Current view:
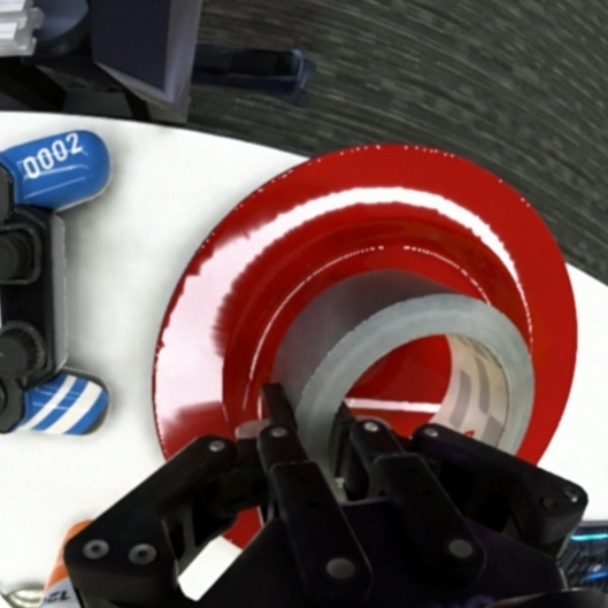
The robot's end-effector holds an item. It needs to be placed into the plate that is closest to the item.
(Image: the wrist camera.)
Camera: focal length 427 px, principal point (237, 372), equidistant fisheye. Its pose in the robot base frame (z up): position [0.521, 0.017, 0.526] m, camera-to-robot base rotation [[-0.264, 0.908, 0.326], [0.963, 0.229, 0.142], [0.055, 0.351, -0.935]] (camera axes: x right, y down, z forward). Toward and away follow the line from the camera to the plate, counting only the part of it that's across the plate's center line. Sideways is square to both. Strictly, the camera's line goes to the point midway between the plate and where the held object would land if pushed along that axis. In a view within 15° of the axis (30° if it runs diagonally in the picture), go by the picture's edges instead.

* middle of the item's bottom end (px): (381, 381)
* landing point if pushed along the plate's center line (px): (366, 365)
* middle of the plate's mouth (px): (401, 403)

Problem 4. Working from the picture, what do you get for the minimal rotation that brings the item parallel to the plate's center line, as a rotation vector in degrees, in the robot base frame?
[1, -1, 0]
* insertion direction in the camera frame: [-0.05, -0.35, 0.93]
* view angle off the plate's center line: 35 degrees
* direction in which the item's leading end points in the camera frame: [-0.07, -0.37, 0.93]

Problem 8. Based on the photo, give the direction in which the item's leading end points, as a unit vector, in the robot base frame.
[-0.02, -0.02, -1.00]
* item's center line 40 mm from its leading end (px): (419, 422)

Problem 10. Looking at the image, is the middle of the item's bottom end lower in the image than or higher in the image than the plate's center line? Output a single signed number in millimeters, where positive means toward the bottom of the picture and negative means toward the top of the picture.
-1
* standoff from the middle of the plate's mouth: 21 mm

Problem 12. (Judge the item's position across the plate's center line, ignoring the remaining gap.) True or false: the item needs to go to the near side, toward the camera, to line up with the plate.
False

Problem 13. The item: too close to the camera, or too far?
Too close

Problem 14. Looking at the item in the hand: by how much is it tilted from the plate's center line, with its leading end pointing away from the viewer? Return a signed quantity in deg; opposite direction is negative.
-1

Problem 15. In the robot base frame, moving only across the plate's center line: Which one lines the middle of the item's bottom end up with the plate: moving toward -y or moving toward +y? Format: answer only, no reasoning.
+y
